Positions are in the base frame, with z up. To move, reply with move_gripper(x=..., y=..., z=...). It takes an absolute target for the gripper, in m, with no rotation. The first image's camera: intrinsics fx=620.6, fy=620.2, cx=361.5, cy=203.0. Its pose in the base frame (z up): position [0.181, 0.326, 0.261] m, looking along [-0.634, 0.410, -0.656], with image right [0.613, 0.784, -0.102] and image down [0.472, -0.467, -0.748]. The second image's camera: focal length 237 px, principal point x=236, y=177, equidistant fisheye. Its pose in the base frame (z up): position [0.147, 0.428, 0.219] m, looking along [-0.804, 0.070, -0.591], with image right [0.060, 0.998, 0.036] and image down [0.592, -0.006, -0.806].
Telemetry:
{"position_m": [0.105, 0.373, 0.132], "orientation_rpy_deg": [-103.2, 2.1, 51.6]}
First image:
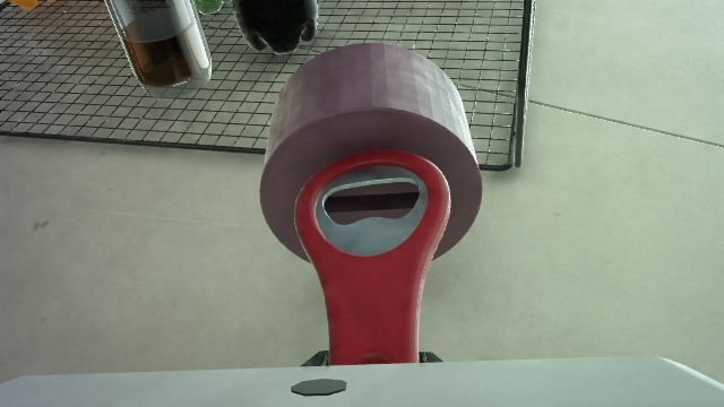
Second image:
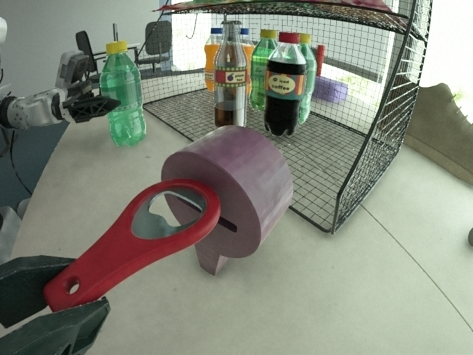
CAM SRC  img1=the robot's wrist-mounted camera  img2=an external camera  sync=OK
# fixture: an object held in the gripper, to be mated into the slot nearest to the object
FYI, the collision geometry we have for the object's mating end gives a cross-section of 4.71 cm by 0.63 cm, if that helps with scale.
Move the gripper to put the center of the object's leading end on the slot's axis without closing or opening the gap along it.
move_gripper(x=0.104, y=0.372, z=0.110)
